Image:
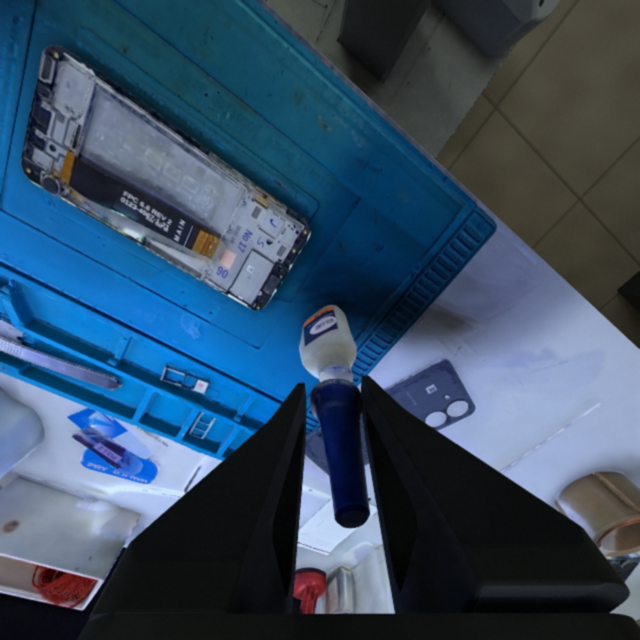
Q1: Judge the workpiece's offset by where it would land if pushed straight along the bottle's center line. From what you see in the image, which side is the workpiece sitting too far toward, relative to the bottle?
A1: The left
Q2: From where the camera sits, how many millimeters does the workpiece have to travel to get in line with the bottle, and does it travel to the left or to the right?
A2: 1.6 mm, to the right
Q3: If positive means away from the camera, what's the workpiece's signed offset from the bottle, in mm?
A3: -4.6 mm
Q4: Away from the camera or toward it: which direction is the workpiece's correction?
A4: Away from the camera.
